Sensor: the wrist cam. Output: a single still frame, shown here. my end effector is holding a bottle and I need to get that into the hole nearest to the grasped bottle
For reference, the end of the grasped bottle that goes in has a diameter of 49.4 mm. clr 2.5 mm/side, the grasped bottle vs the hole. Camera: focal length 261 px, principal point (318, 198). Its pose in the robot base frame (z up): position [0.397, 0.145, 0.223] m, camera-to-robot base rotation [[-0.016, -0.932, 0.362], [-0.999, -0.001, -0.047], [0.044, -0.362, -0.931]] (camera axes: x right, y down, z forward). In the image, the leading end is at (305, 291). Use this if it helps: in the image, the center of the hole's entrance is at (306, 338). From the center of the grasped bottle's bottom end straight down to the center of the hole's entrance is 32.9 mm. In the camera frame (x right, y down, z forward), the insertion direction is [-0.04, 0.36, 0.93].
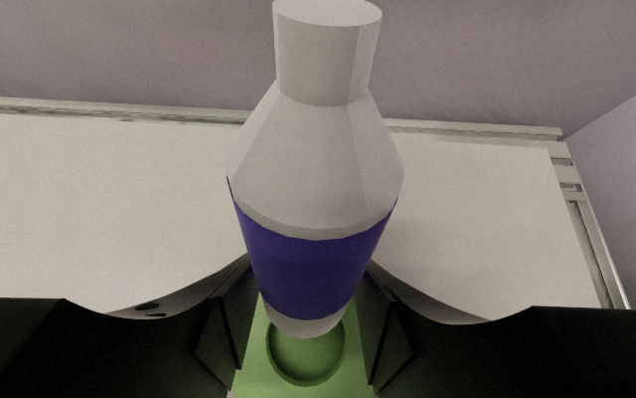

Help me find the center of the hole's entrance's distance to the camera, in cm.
19.8 cm
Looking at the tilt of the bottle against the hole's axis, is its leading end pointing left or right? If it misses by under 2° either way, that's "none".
none
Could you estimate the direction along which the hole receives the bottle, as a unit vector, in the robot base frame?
[0.00, 0.00, -1.00]
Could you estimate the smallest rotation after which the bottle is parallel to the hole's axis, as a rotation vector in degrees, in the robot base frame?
[-2, -19, 0]
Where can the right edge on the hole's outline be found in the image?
(347, 338)
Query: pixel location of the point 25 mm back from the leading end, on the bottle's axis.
(307, 273)
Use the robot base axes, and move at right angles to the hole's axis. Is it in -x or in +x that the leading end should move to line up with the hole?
-x
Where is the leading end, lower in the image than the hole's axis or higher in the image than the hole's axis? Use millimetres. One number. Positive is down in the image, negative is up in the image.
-28.3
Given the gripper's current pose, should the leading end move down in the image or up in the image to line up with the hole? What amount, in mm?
28.3 mm down
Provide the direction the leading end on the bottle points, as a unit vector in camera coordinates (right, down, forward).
[-0.06, 0.64, 0.77]
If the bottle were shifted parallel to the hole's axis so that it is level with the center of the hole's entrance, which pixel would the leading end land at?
(305, 293)
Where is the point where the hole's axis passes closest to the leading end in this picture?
(307, 346)
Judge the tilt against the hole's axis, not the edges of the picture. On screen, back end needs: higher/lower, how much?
Lower, 19°
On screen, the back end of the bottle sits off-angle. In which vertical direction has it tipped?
Up
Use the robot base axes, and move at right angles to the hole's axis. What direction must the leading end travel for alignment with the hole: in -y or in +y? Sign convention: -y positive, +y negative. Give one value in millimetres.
0.7
